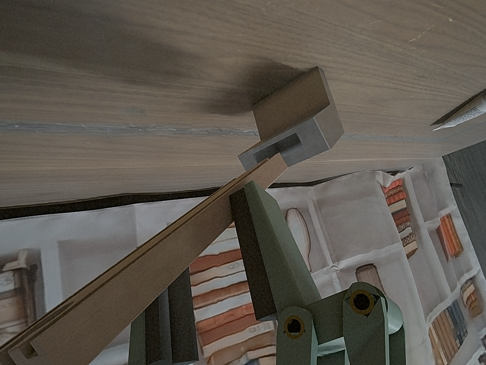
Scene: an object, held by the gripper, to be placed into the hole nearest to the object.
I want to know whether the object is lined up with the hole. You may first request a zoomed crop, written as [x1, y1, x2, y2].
[110, 85, 390, 365]
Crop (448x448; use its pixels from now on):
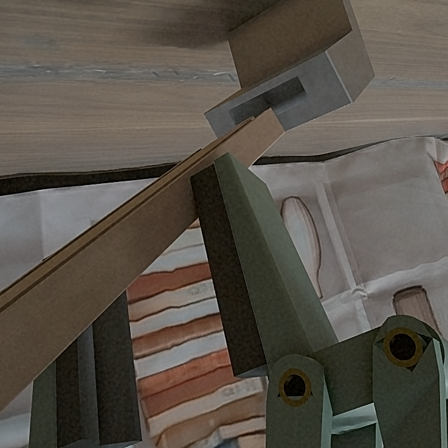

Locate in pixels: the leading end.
(252, 130)

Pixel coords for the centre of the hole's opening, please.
(266, 105)

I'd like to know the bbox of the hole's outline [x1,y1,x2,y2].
[227, 75, 310, 132]

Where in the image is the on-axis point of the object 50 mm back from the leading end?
(202, 171)

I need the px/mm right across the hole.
2.1

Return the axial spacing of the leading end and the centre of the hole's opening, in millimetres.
20.0 mm

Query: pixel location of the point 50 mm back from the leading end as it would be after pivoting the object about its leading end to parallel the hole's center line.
(194, 180)

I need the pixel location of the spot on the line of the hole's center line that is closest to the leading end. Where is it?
(248, 120)

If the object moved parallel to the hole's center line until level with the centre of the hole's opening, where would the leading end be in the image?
(270, 115)

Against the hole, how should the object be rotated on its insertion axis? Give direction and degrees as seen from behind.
Clockwise 4°

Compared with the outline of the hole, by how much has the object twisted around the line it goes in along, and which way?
Anticlockwise, 4°.

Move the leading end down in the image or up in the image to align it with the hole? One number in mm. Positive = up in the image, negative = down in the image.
+4.3

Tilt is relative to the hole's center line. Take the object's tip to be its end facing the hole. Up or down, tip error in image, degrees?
Down 5°

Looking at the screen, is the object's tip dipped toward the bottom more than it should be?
Yes

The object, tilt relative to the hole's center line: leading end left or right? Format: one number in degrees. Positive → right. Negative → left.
-4
